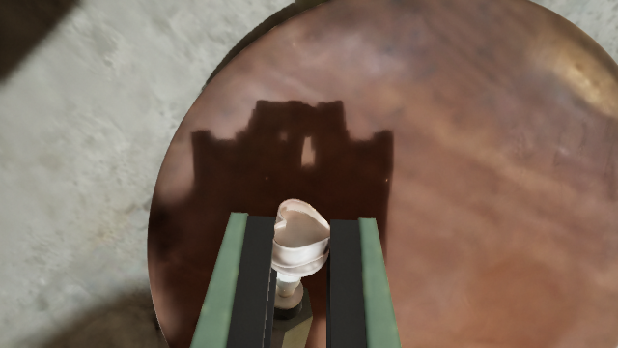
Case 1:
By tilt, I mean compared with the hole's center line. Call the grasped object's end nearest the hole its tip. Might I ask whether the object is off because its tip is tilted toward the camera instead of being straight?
No

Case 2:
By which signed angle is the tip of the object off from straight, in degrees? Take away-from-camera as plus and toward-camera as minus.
+16.0°
